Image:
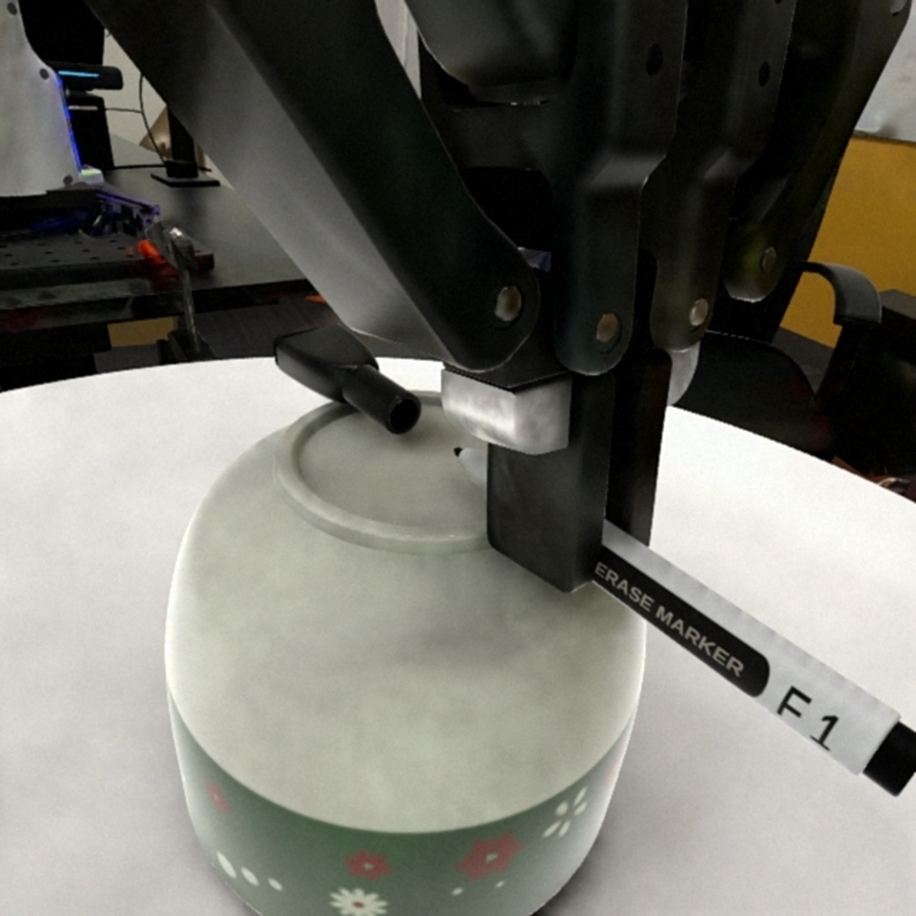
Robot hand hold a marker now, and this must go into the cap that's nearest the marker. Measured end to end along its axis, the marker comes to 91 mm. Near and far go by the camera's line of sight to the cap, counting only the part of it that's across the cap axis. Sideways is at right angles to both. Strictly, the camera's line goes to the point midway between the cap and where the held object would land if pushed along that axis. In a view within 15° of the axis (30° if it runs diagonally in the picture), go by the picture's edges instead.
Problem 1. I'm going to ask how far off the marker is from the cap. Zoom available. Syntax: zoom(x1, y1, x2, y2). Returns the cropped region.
zoom(370, 350, 520, 500)
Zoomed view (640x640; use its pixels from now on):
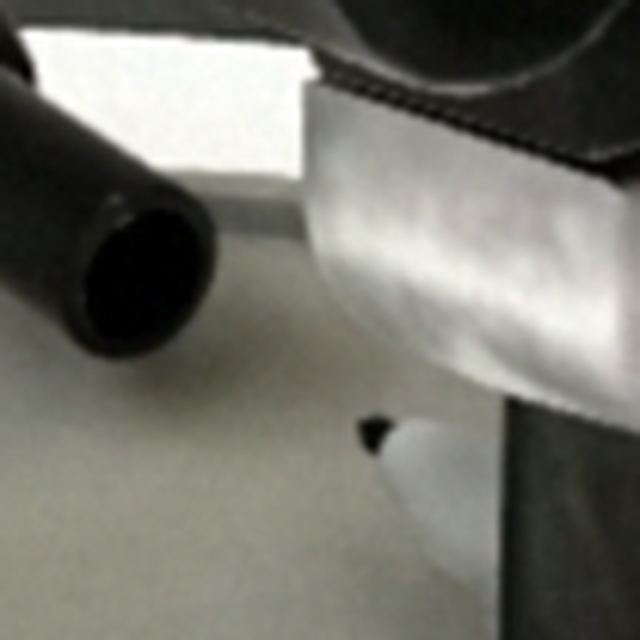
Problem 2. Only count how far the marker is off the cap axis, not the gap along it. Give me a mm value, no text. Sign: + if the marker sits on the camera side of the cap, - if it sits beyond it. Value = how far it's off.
-2.5
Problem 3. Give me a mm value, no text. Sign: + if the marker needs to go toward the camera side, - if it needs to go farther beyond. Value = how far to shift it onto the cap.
2.5
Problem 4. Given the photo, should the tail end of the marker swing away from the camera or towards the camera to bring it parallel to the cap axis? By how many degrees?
1° away
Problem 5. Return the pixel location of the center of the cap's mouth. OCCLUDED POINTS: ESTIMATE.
(143, 275)
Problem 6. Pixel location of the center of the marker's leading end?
(356, 419)
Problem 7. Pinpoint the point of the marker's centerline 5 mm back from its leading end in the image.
(420, 464)
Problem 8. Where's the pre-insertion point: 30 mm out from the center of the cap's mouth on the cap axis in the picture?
(526, 541)
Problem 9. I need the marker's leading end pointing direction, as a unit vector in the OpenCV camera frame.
[-0.62, -0.44, 0.65]
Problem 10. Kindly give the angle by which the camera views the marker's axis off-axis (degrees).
49
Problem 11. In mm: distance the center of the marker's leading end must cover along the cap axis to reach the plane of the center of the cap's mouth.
15.4 mm
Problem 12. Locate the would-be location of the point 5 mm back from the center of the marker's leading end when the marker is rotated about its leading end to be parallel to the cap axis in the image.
(421, 464)
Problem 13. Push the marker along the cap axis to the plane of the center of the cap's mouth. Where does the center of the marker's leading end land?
(173, 292)
